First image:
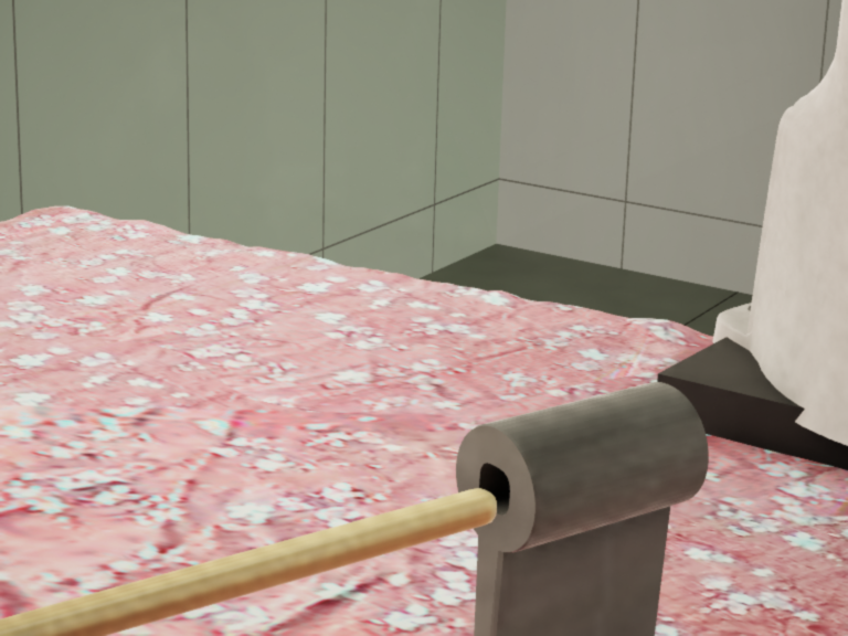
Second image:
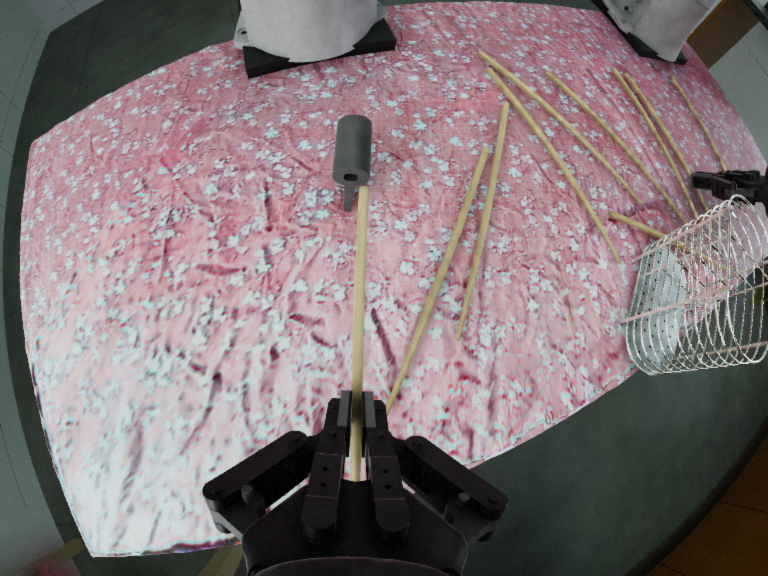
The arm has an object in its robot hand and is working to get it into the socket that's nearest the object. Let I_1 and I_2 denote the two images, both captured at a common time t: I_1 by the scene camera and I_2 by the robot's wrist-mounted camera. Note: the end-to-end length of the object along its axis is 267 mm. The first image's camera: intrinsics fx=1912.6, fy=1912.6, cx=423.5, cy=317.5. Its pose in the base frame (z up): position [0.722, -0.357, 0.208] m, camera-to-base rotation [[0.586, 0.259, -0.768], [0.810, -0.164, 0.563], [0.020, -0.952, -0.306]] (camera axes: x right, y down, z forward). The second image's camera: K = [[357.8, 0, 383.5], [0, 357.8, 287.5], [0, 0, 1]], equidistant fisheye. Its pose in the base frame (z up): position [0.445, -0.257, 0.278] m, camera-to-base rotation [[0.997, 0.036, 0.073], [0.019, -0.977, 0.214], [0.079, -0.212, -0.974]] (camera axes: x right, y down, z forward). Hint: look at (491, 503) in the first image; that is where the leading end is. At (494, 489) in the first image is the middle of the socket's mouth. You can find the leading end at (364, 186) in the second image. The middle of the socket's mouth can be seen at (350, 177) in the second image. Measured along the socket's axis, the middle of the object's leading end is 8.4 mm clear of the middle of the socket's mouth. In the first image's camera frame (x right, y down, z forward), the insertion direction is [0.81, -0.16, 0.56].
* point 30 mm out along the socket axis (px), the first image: (374, 521)
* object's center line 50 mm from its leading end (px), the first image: (277, 563)
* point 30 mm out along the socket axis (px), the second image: (348, 215)
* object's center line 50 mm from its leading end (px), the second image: (361, 254)
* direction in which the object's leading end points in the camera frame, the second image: [0.02, -0.98, 0.21]
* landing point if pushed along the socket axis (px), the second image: (364, 176)
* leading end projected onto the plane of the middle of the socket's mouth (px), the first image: (524, 494)
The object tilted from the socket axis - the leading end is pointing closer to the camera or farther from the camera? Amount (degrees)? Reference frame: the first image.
closer, 0.3°
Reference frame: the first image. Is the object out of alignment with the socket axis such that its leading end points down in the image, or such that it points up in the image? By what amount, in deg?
up, 0.2°
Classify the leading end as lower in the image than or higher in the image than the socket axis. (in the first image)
lower
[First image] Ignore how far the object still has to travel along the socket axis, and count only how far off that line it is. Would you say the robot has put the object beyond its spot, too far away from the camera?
No
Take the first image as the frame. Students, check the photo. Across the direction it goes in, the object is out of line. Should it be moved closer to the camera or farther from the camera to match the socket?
Farther
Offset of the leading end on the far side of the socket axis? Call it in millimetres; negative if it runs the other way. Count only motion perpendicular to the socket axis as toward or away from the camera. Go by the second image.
-2.4
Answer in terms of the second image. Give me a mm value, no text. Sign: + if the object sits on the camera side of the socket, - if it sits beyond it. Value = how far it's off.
2.4
